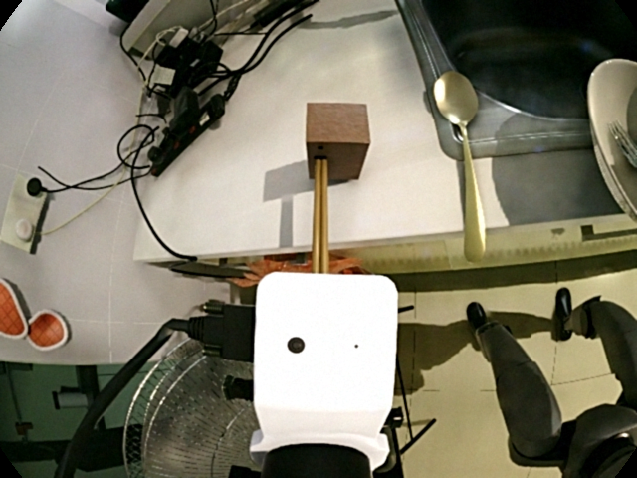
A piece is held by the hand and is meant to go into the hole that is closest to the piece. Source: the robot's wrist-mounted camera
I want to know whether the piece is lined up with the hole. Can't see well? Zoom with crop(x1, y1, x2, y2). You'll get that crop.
crop(270, 130, 370, 230)
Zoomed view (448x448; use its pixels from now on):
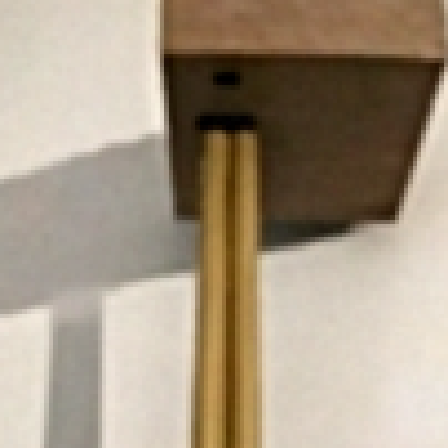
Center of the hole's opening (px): [225, 123]
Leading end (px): [229, 135]
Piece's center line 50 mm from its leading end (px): [226, 381]
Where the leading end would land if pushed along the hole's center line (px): [229, 124]
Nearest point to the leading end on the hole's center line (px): [225, 134]
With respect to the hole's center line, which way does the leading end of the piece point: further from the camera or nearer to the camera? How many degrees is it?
Nearer, 1°
